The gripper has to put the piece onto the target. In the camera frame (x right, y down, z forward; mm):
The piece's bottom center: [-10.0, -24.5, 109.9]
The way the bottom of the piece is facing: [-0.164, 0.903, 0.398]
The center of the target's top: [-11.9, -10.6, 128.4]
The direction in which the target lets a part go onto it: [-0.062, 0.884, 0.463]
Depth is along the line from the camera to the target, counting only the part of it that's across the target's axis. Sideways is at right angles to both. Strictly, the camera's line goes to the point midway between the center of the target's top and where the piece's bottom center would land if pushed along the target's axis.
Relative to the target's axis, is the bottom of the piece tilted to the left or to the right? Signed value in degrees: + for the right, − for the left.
-6

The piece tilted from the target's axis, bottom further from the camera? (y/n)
no

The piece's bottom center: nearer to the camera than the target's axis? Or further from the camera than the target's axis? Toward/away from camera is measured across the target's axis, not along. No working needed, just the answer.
nearer
